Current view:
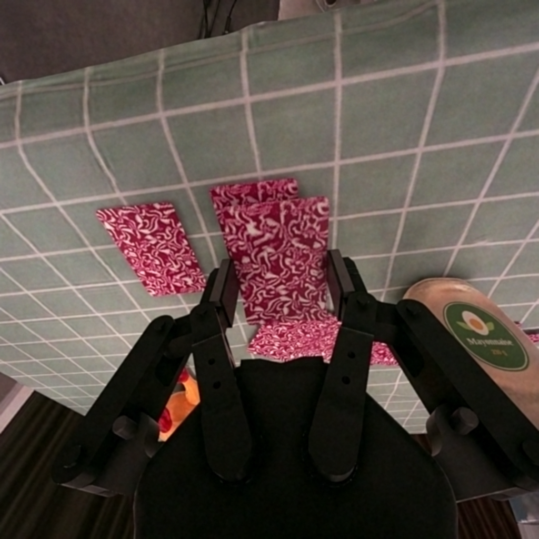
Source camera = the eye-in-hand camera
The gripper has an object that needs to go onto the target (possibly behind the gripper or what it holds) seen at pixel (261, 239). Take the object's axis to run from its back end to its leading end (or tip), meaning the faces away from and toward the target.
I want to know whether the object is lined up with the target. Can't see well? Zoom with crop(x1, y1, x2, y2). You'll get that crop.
crop(140, 60, 400, 320)
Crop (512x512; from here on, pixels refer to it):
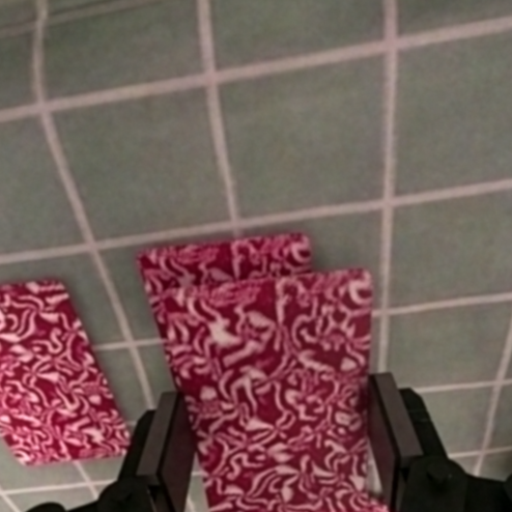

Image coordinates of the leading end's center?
(277, 411)

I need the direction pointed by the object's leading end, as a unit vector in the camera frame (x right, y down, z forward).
[0.01, -0.54, 0.84]

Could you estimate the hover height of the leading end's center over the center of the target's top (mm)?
36.4 mm

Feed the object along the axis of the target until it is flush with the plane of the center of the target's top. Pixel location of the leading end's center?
(275, 349)

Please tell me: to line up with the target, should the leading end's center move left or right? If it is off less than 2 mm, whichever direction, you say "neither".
Left

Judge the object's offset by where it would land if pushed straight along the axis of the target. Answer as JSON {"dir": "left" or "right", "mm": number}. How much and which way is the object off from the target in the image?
{"dir": "right", "mm": 13.5}

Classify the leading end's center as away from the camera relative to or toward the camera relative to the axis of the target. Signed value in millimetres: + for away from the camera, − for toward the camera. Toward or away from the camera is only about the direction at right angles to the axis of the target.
-2.1

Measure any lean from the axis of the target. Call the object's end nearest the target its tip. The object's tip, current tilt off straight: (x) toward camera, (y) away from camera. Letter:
y

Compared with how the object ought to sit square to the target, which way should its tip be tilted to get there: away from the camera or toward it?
Toward it

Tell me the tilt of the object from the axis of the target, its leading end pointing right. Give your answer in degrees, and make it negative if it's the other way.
0.0
